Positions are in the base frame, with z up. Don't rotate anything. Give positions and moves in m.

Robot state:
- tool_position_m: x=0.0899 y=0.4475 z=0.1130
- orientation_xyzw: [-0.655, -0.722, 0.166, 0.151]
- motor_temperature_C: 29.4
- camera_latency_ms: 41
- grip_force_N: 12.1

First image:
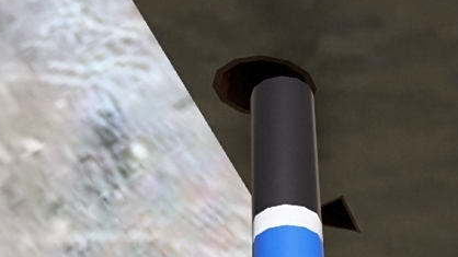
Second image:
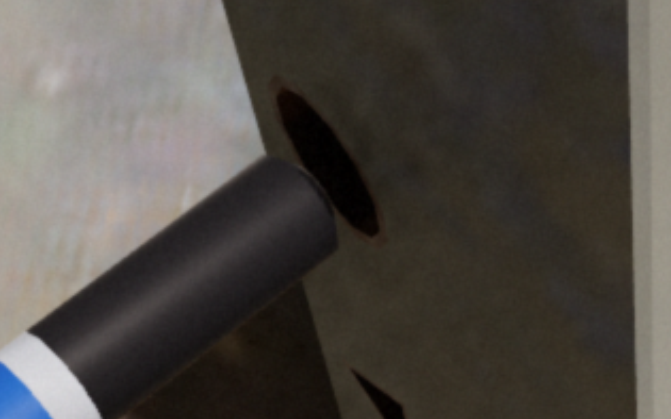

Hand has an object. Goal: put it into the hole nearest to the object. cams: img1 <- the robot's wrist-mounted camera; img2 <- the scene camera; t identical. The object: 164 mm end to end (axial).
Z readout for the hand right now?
0.1130 m
